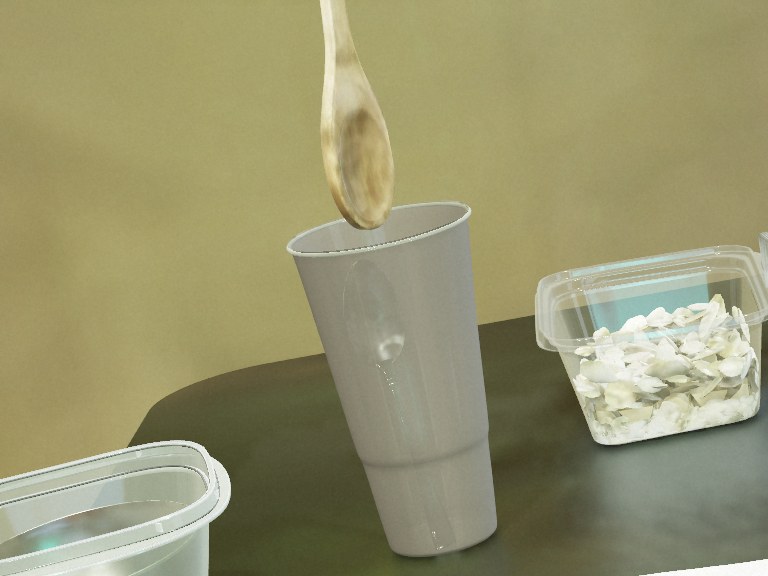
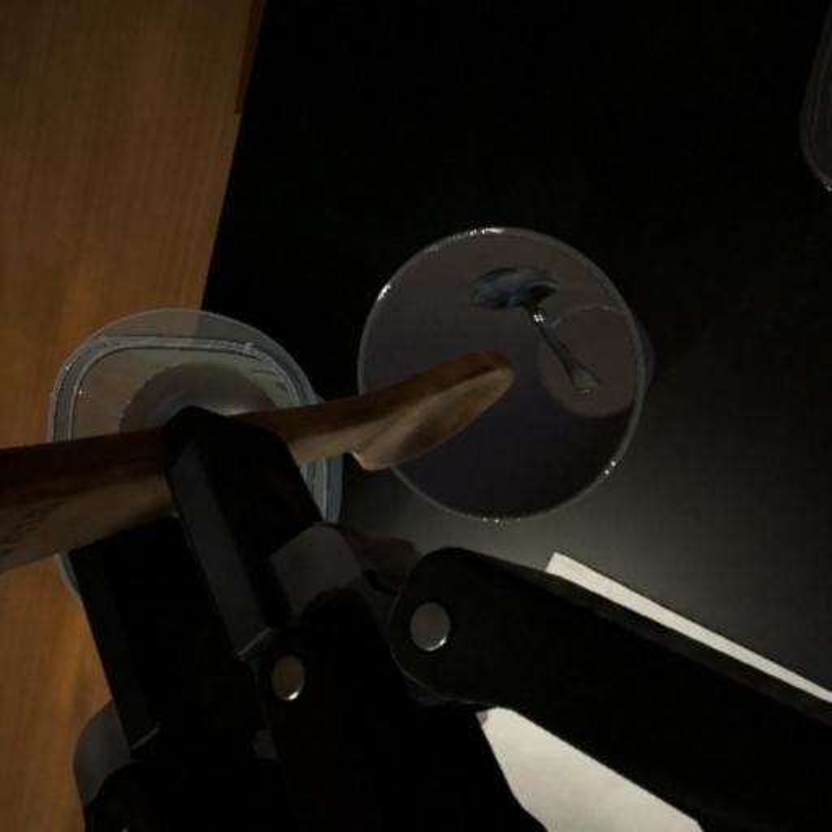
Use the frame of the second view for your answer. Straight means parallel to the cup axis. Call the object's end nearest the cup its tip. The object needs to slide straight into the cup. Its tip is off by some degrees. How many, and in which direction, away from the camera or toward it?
4 degrees, away from the camera.

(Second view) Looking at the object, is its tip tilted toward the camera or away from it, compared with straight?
away

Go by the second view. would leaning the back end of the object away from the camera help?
yes

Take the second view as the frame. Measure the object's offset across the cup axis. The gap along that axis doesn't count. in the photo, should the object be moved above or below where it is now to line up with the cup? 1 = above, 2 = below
1

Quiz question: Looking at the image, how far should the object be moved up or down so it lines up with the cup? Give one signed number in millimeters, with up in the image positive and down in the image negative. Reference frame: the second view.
+7.9 mm

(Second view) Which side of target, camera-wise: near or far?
Far.

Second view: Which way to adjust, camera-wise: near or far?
Near.
